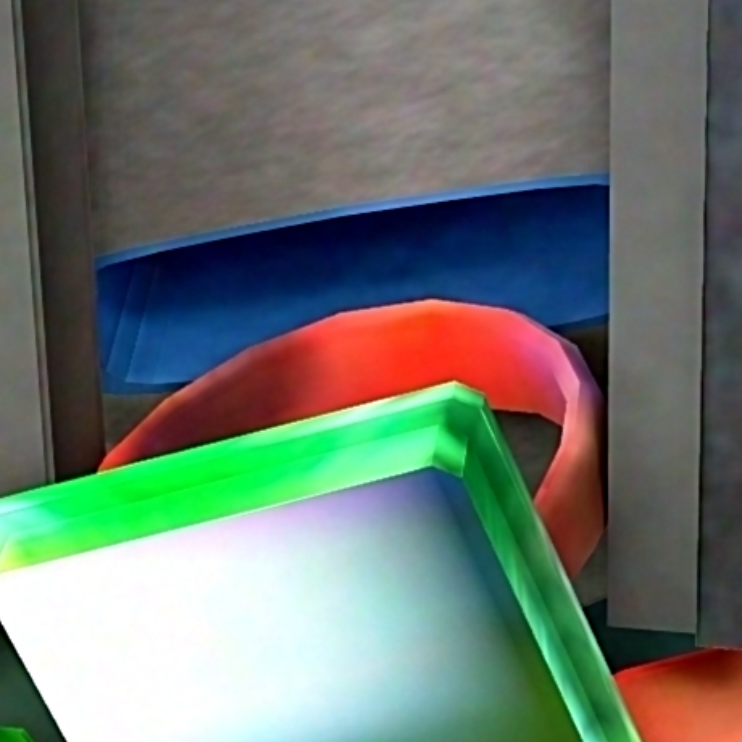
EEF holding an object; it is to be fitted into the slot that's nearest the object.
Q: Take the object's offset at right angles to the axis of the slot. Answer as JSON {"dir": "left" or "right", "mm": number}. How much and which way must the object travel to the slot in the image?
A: {"dir": "left", "mm": 1.2}
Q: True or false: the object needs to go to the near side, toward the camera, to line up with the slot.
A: True
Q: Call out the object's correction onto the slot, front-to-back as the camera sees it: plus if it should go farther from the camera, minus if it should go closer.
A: -6.2 mm
